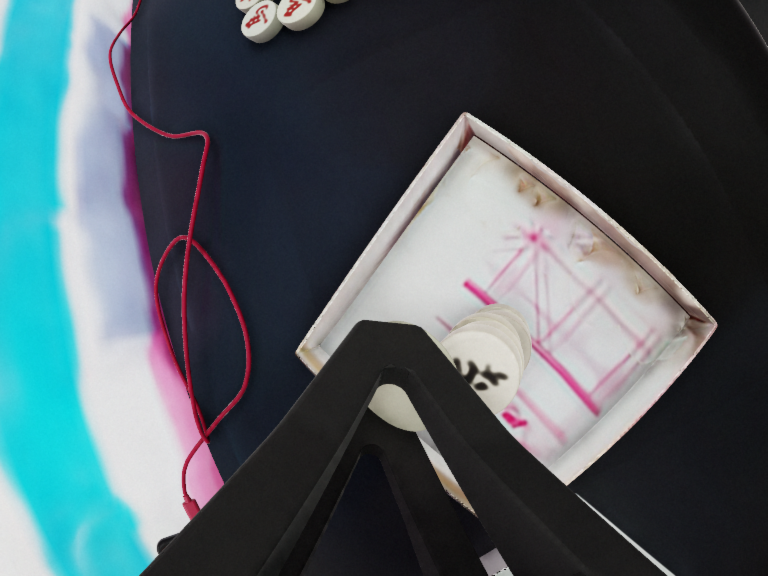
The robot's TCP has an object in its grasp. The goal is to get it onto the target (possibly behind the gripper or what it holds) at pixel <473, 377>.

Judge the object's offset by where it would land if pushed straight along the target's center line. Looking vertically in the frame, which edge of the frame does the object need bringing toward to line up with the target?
The bottom edge
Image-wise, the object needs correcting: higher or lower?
Lower
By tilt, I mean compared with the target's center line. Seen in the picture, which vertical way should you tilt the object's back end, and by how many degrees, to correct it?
Up, 20°
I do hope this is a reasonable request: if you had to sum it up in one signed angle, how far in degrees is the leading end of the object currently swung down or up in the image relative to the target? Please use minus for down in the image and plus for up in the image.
+20°
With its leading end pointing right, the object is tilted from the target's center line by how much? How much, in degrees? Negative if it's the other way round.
+17
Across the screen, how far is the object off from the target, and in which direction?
13.2 mm to the left
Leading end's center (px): (413, 365)
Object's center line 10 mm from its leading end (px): (389, 389)
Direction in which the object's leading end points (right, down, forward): [0.60, -0.42, 0.68]
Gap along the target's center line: 1.32 cm
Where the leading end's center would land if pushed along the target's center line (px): (427, 352)
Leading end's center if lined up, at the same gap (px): (464, 394)
